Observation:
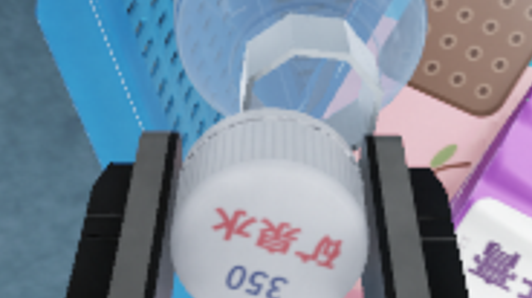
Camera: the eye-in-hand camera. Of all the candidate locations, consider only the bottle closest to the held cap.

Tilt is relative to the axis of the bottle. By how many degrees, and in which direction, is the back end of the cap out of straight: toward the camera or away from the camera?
4.3°, toward the camera
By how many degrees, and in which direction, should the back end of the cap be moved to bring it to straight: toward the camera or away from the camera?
4.3°, away from the camera
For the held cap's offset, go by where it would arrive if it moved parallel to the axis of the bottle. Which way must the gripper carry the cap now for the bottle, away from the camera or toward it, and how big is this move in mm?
Toward the camera, 9.9 mm.
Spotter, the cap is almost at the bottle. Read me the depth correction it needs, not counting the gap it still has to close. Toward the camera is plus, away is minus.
+9.9 mm
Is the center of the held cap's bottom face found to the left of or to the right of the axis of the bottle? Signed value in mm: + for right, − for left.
-8.3
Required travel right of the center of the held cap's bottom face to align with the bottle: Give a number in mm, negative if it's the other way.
8.3
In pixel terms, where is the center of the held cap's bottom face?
(270, 187)
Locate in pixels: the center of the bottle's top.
(310, 110)
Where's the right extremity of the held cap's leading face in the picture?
(361, 182)
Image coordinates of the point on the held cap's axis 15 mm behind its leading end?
(269, 243)
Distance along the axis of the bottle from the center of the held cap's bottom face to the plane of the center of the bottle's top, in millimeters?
8.7 mm
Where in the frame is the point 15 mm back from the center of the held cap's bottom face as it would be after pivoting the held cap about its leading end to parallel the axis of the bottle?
(272, 249)
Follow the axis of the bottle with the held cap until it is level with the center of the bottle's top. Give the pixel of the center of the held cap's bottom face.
(269, 157)
